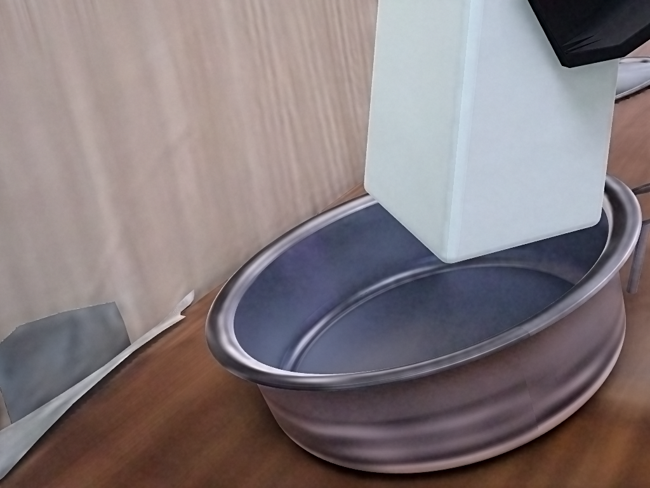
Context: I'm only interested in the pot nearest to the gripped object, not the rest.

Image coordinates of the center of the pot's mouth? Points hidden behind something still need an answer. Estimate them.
[403, 246]

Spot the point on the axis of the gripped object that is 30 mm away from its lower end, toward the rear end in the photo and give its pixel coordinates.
[488, 54]

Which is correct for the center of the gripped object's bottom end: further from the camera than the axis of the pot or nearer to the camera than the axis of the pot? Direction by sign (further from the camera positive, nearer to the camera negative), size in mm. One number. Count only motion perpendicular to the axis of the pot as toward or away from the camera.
-17.5

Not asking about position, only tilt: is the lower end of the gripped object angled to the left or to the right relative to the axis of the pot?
left

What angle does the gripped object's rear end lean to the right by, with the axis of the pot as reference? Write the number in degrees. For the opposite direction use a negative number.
17.8

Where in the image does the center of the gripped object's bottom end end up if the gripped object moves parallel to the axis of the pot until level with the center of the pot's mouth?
[487, 256]

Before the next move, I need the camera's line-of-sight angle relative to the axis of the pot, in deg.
66.5 degrees

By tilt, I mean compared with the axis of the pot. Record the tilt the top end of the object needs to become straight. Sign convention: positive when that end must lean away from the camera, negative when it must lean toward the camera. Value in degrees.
8.0°

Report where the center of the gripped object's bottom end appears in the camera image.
[473, 208]

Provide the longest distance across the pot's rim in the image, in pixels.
416 px

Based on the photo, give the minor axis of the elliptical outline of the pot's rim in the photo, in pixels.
173 px
